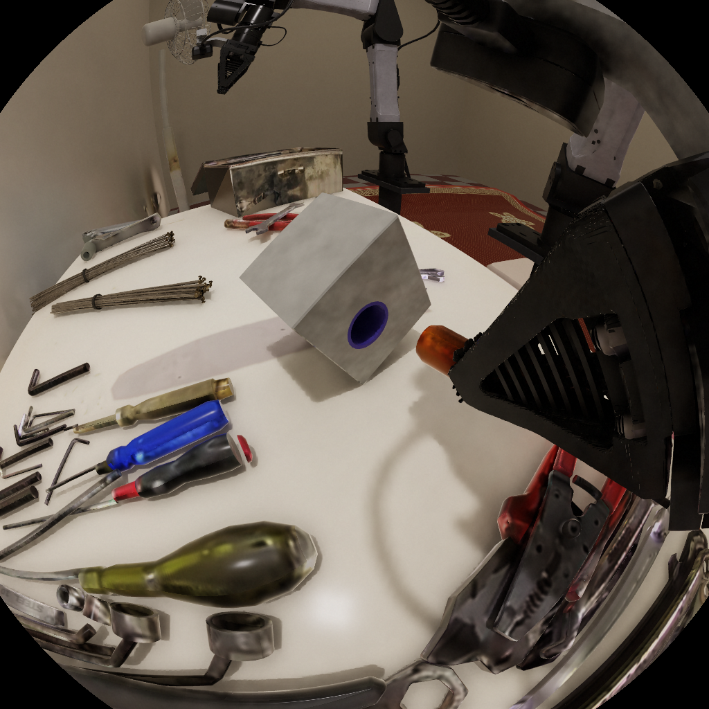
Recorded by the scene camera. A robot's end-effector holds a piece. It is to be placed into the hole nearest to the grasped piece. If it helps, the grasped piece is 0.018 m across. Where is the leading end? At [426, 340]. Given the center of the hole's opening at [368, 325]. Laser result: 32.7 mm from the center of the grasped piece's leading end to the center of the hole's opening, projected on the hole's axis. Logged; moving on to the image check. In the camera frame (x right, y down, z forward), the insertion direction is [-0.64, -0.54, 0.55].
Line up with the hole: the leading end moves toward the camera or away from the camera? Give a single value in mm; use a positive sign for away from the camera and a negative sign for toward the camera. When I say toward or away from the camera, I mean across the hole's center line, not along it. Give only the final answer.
7
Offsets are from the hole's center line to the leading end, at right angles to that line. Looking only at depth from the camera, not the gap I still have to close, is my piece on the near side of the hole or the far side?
It's on the near side.
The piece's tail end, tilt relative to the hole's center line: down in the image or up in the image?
up
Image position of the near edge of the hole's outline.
[356, 318]
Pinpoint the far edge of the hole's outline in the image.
[379, 332]
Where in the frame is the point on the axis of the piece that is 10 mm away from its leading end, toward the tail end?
[445, 351]
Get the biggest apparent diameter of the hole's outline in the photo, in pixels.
46
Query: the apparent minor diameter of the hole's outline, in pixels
27
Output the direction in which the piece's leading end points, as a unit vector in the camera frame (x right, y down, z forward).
[-0.68, -0.46, 0.57]
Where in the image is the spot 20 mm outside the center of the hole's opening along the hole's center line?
[397, 346]
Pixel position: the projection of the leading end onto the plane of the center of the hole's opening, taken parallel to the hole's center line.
[373, 305]
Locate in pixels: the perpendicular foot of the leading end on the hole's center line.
[418, 362]
